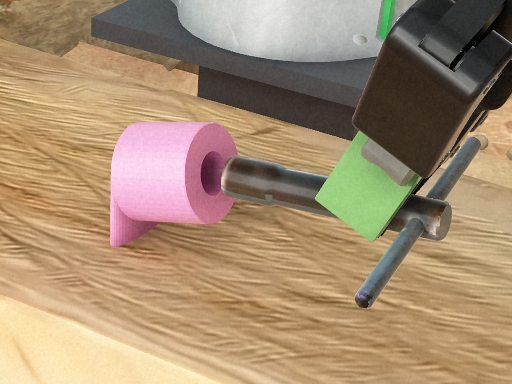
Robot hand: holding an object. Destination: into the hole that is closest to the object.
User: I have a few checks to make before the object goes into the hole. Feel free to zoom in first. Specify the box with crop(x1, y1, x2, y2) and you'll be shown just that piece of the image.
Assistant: crop(180, 80, 370, 270)
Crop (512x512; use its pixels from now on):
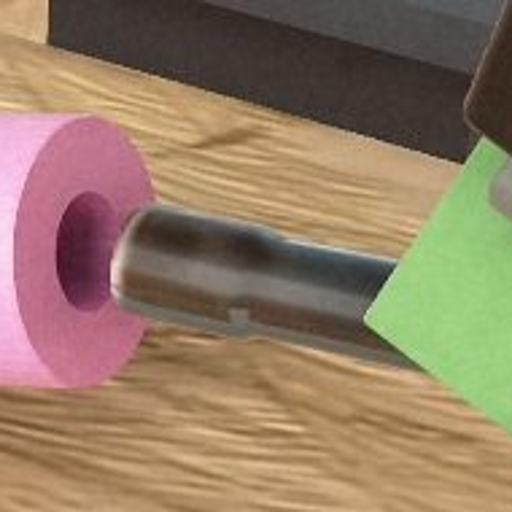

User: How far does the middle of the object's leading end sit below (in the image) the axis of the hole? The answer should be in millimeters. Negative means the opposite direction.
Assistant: +0.6

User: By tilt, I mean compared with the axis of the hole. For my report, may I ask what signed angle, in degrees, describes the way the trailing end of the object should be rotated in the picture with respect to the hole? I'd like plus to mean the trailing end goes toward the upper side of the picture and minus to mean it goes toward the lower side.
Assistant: +9°

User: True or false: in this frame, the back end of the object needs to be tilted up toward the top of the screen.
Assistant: True

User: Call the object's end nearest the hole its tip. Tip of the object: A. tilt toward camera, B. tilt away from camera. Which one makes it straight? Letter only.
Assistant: B

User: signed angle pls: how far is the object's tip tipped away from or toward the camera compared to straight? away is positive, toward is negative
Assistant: -5°

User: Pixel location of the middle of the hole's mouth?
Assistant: [89, 251]

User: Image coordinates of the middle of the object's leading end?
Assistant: [136, 257]

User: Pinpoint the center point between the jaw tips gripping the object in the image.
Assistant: [494, 340]

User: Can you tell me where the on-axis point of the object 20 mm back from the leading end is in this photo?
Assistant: [278, 288]

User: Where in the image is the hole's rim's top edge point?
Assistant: [90, 190]

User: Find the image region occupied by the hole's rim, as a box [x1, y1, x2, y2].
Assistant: [55, 191, 121, 312]

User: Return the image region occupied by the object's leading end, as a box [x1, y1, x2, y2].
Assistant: [108, 200, 164, 314]

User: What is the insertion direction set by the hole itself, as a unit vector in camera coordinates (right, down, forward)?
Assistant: [-0.85, -0.03, 0.52]

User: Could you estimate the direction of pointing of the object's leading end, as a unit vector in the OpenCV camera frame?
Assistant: [-0.88, -0.19, 0.43]

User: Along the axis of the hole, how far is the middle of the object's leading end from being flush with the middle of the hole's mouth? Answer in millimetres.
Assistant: 8.3 mm

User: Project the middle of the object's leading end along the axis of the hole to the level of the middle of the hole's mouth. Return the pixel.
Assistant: [81, 256]
